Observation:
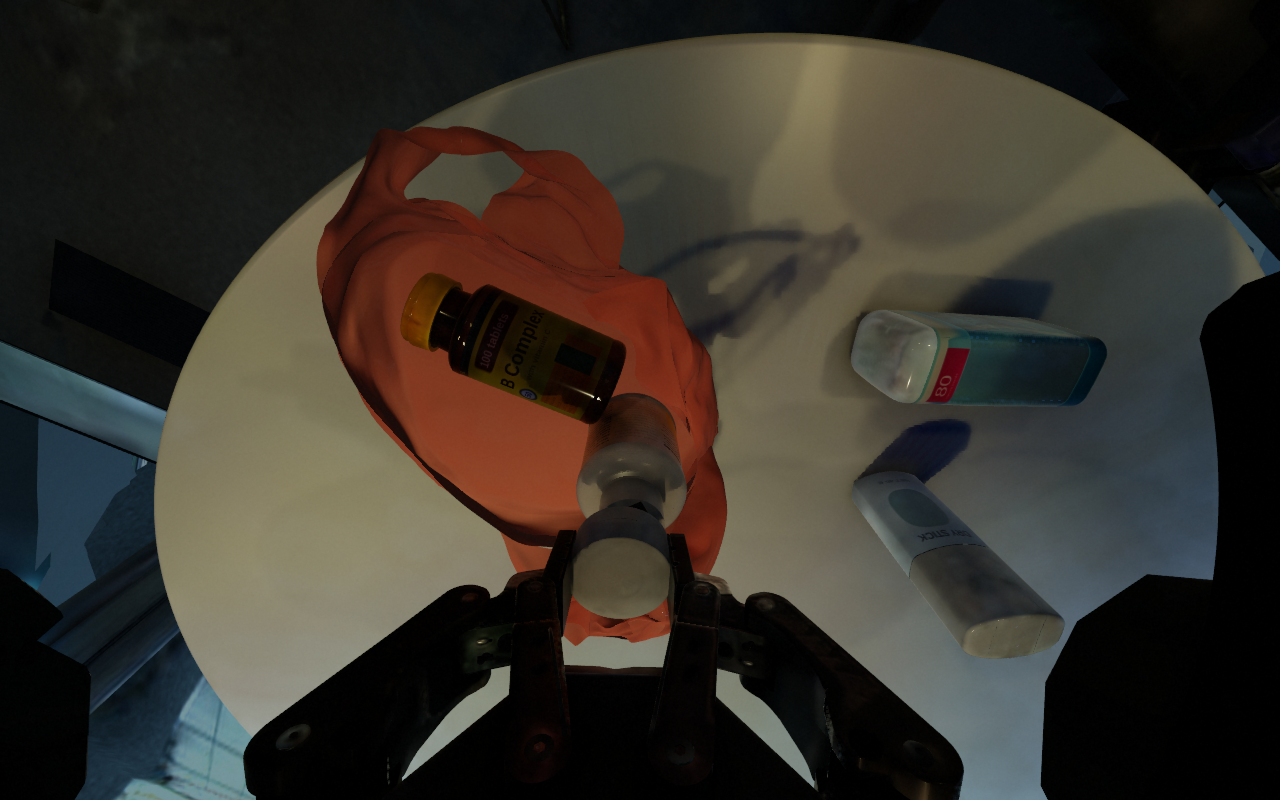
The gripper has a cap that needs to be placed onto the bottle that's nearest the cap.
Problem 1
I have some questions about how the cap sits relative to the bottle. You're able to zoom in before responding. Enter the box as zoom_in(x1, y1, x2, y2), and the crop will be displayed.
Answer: zoom_in(530, 460, 700, 630)
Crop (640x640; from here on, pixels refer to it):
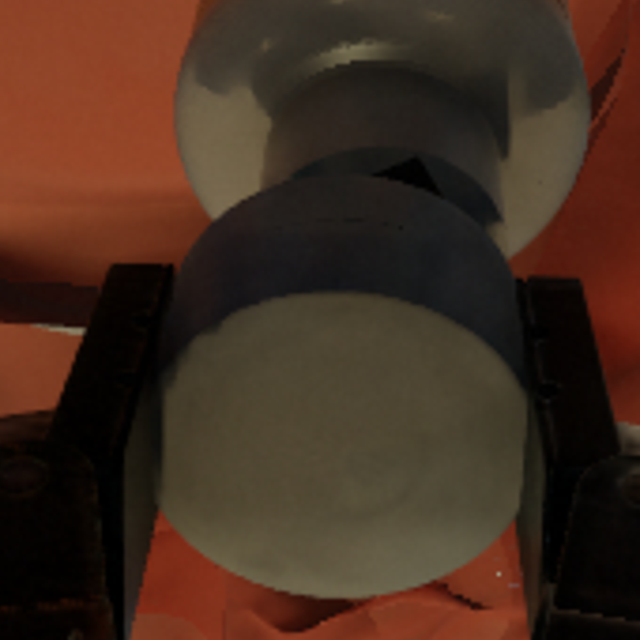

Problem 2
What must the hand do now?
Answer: Swing the cap's tail end 2.3° farther from the camera, pivoting on its leading end. Shift the cap 4 mm right and 8 mm farther from the camera. Then slide it straight on.
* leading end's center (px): (346, 321)
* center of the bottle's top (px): (380, 250)
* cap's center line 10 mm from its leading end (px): (342, 387)
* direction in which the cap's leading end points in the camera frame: [0.00, -0.37, 0.93]

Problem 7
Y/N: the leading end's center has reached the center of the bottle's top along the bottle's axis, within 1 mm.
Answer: no
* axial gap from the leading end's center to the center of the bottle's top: 20 mm
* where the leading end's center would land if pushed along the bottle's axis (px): (350, 200)
